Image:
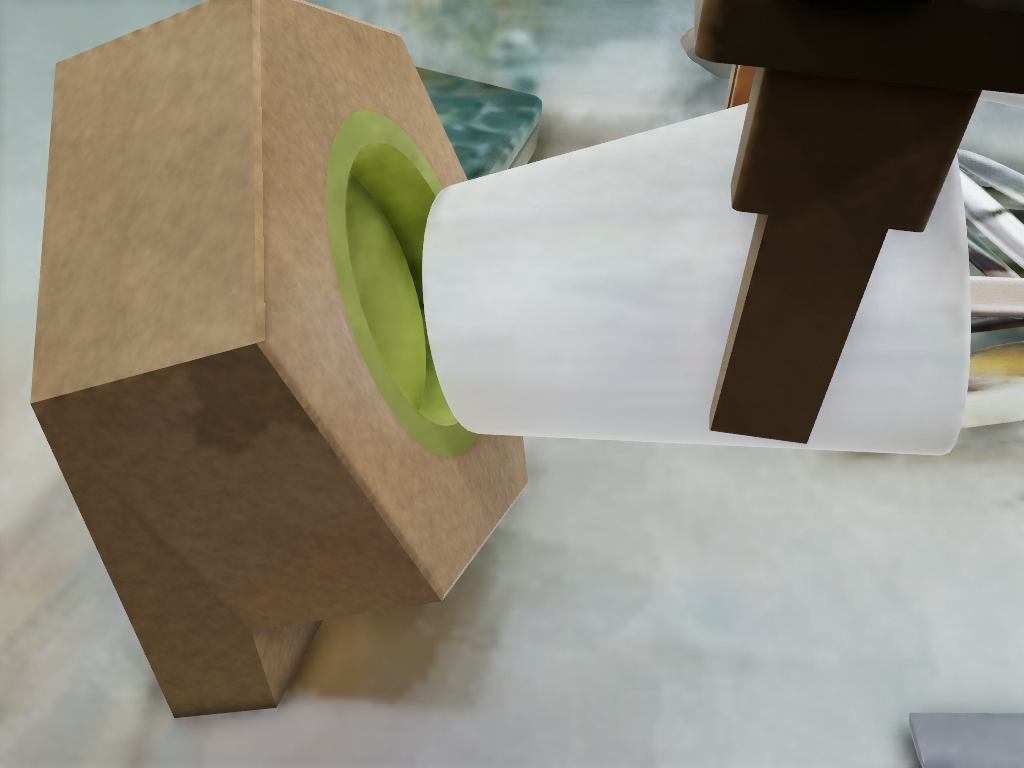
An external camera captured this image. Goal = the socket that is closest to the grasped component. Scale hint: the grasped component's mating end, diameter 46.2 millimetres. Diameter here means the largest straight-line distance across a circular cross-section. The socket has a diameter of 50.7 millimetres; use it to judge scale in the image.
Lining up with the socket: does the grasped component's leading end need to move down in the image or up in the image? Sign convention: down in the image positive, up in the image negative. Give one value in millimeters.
-6.5

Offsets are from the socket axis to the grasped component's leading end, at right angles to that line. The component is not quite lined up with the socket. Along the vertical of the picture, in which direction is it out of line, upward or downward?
Downward

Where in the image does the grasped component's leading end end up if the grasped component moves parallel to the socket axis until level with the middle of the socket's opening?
[436, 318]

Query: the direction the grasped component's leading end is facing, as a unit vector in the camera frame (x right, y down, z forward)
[-0.96, 0.08, 0.26]

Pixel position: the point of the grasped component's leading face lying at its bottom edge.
[481, 431]

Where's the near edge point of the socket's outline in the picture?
[358, 297]

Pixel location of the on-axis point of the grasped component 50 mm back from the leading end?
[755, 279]

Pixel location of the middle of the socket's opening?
[420, 284]

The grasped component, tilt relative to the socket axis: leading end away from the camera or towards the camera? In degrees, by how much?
Towards, 2°

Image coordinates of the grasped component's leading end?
[465, 310]

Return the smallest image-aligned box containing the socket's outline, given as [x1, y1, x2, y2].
[346, 142, 478, 425]

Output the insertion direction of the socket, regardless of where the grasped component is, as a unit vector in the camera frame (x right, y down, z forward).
[-0.93, 0.21, 0.31]

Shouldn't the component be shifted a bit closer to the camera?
Yes

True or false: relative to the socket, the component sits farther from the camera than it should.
True

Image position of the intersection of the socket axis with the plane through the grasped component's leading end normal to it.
[450, 276]

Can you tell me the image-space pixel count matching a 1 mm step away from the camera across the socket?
2.1

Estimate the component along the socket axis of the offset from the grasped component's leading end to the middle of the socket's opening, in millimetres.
5.7 mm
